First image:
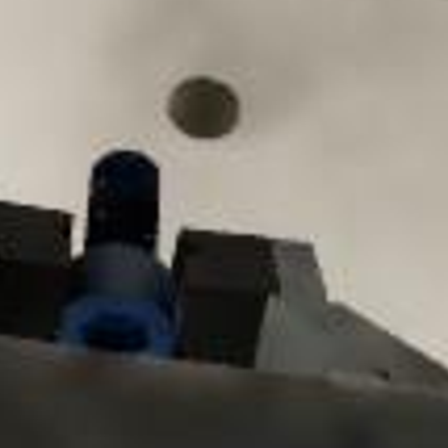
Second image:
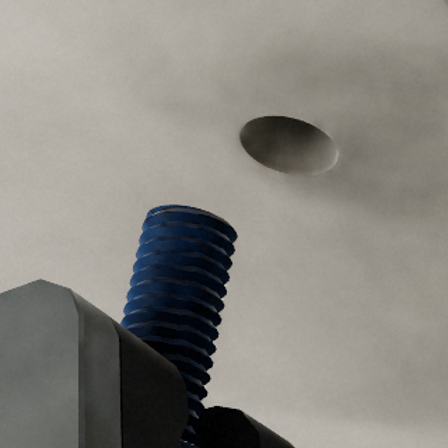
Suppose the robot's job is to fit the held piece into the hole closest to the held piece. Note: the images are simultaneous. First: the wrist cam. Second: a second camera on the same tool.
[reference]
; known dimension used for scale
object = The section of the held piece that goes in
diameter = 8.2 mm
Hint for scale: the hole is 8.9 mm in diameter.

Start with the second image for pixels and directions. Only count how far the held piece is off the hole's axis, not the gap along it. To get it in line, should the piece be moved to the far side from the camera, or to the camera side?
To the far side from the camera, 4.1 mm.

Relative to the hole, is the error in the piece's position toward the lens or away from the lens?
Toward the lens

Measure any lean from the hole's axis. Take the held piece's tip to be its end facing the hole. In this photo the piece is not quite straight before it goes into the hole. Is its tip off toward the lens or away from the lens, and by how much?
Toward the lens, 6°

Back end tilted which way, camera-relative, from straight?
Away from the camera.

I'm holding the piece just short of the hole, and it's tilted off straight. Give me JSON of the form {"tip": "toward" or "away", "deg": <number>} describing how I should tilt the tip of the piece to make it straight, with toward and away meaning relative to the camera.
{"tip": "away", "deg": 6}

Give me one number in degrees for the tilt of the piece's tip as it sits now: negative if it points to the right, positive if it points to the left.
+5°

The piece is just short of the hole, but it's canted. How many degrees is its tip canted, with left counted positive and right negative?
+5°

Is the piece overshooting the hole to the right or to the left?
left
